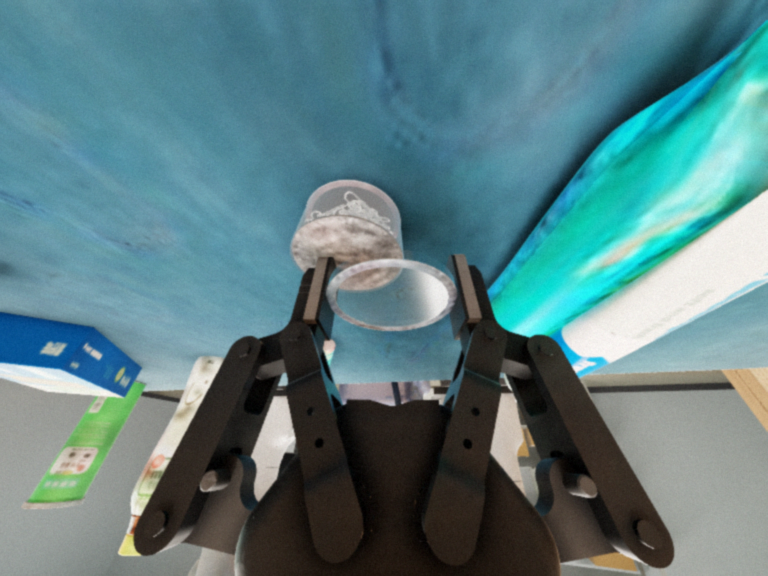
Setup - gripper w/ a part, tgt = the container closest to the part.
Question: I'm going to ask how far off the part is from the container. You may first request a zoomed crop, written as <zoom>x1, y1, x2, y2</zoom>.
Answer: <zoom>210, 70, 530, 390</zoom>
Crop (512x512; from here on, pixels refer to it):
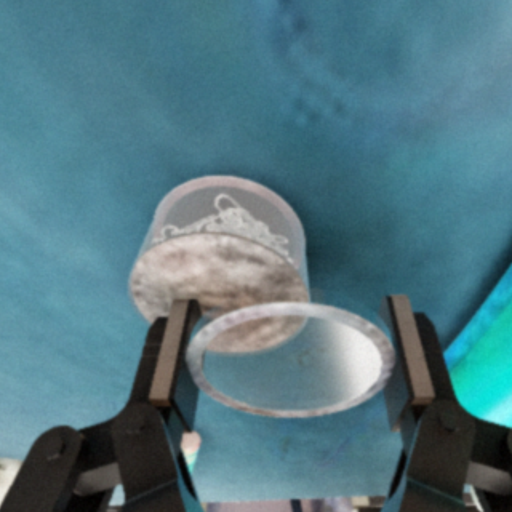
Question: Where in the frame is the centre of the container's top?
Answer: x=221, y=304
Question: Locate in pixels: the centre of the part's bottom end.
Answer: x=289, y=356
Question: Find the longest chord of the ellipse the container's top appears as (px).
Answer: 184 px
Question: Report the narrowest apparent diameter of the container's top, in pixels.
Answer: 119 px
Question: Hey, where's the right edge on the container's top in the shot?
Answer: x=309, y=311
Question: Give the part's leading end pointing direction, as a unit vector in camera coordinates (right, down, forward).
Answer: [0.02, -0.82, 0.58]
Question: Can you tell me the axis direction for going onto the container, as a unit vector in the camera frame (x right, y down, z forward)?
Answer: [0.03, -0.82, 0.57]
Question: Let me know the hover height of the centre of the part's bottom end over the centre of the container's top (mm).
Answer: 18 mm
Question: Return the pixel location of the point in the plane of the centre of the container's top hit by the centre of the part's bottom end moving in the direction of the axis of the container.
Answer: x=290, y=310
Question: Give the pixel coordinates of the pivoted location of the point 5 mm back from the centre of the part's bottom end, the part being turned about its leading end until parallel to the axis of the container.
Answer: x=289, y=370
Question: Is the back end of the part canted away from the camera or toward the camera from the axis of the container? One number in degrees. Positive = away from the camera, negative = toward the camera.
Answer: -1
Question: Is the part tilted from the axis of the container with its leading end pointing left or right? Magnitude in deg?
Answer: 0 degrees
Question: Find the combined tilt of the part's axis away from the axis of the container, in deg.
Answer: 1 degree
